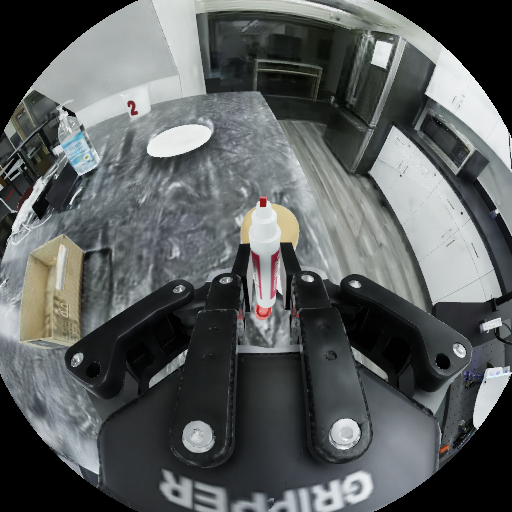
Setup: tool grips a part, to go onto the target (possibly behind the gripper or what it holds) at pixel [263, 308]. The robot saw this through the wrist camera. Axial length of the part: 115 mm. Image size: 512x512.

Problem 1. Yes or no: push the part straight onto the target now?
No. Tilt the part's rear end 5° right and 8° down in the image, pivoting on its lower end. Shift the part 2.2 mm down in the image. Then push it straight on.
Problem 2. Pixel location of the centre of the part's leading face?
[266, 299]
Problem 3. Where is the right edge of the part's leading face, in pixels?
[275, 299]
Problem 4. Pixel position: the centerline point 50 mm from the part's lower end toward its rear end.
[265, 272]
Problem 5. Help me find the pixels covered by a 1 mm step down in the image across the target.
0.9
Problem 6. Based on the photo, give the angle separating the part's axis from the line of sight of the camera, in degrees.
23°
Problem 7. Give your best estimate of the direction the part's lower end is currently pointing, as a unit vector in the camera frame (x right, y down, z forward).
[0.05, 0.58, 0.81]
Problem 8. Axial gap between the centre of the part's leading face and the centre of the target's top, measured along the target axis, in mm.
Hard to tell when looking along the axis: about 12 to 34 mm. A look from the side would help.
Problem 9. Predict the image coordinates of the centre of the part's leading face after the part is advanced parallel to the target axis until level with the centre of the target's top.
[263, 306]
